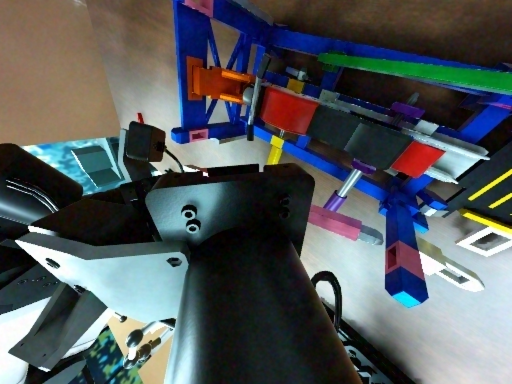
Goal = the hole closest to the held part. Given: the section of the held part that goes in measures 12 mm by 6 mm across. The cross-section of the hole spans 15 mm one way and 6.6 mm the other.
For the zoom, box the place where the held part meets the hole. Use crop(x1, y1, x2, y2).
crop(290, 170, 440, 320)
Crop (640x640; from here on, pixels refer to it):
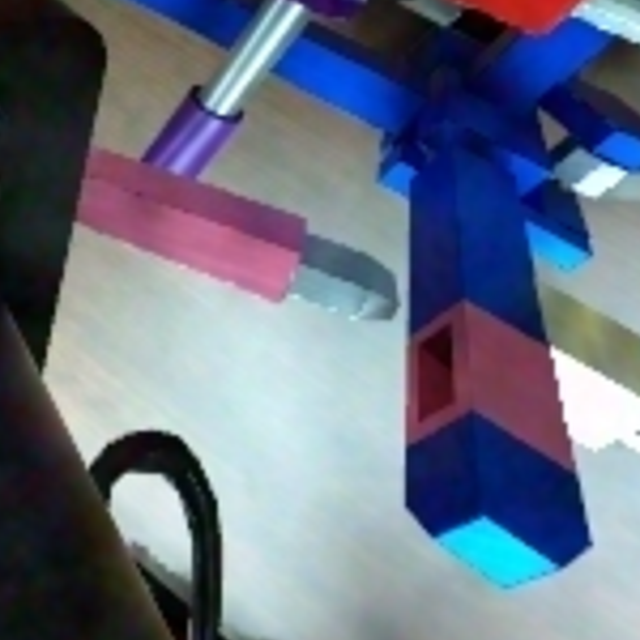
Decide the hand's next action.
Swing the held part's back end 14° toward the top of the picture and 7° toward the viewer, pivoting on its leading end. Twist it 10° clockwise, as seen from its back end. Shift the held part 0.60 cm toward the bottom of the picture and 0.30 cm toward the viewer. Then guide it straight in.
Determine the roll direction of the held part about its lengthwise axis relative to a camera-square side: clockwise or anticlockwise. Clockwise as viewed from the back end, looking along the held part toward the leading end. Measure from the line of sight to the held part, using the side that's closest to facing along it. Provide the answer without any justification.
Clockwise
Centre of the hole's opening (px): (436, 371)
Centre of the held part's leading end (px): (393, 297)
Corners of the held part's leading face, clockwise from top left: (397, 270), (402, 303), (390, 326), (385, 292)
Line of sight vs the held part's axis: 78°
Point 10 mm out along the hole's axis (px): (364, 326)
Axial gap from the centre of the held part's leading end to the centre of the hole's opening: 0.83 cm
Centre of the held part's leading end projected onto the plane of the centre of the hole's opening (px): (453, 333)
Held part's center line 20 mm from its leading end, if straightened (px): (264, 219)
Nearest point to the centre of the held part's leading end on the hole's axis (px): (375, 333)
